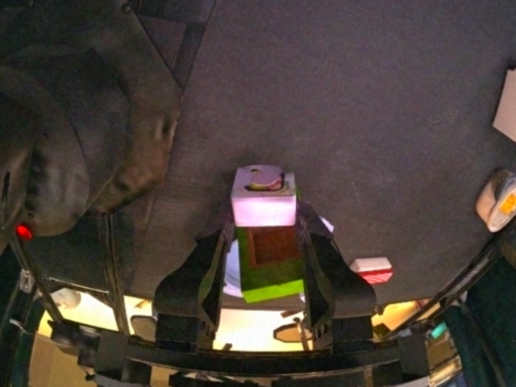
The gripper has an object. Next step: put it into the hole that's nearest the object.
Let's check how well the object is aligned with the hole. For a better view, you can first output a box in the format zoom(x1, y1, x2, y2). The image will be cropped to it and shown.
zoom(190, 150, 350, 310)
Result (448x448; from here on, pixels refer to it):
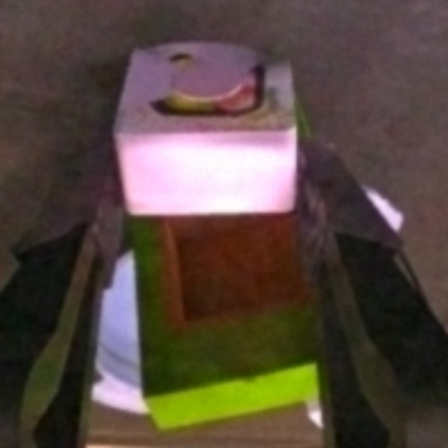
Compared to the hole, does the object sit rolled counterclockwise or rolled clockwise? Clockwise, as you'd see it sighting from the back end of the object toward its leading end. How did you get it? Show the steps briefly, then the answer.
Across its leading end, its midline runs from [136, 161] to [290, 158]
Matched to the hole, that would run from [135, 168] to [289, 151]
So it's rolled about 8° clockwise
Answer: clockwise
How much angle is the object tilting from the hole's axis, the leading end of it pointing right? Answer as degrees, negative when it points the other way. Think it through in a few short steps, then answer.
Leading end at [213, 160]
20 mm back along its center line: [208, 89]
If it were straight, that would be at [195, 94]
The difference has a component of 13.9 px right
At about 4.52 px/mm, that's 13.9 / 4.52 = 3.1 mm
Its back end leans asin(3.1 / 20) = 9° that way, so its leading end points left
Answer: -9
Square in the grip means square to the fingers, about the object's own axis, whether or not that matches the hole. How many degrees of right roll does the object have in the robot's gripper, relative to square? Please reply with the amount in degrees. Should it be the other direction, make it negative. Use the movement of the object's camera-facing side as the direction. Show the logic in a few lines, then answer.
Across its leading end, its midline runs from [136, 161] to [290, 158]
Square in the fingers, that would run from [135, 164] to [290, 155]
So it's rolled about 3° left
Answer: -3
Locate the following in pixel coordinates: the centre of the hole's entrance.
[239, 248]
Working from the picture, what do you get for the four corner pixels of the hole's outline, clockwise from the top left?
[164, 211], [294, 181], [326, 289], [176, 323]
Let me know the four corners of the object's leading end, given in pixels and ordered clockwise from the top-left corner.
[145, 115], [286, 111], [295, 213], [125, 216]
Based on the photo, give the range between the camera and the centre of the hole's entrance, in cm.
19.4 cm
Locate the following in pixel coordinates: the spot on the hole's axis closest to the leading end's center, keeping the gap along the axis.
[215, 159]
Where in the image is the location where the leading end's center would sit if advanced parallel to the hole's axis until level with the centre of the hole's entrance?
[237, 248]
